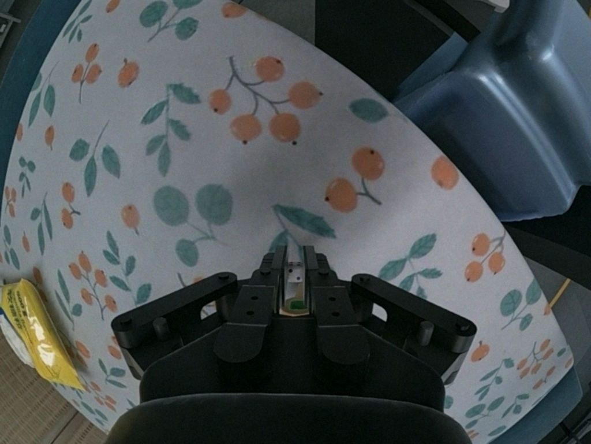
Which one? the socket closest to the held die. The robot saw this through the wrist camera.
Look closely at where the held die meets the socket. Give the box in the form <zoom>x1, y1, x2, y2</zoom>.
<zoom>230, 250, 330, 350</zoom>
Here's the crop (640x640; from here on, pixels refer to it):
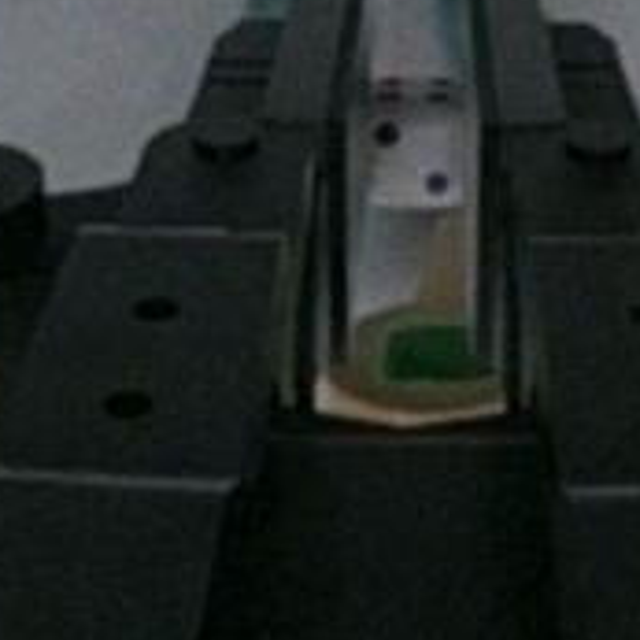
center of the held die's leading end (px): [414, 193]
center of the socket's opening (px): [442, 352]
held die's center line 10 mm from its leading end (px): [415, 98]
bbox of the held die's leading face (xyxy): [357, 174, 468, 213]
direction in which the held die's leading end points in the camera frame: [-0.01, 0.99, 0.13]
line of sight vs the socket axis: 61°
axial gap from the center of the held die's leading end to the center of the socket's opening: 15.8 mm
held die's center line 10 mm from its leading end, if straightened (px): [406, 100]
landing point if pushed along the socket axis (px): [425, 331]

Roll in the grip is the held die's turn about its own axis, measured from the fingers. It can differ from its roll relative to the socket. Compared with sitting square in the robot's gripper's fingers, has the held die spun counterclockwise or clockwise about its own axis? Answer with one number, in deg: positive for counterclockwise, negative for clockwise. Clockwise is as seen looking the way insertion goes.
-2

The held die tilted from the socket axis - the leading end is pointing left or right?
left

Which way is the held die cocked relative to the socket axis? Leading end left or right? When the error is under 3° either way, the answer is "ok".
left

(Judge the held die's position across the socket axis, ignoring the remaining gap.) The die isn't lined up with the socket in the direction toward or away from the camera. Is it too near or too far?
Too far

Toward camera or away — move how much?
4.8 mm toward the camera.
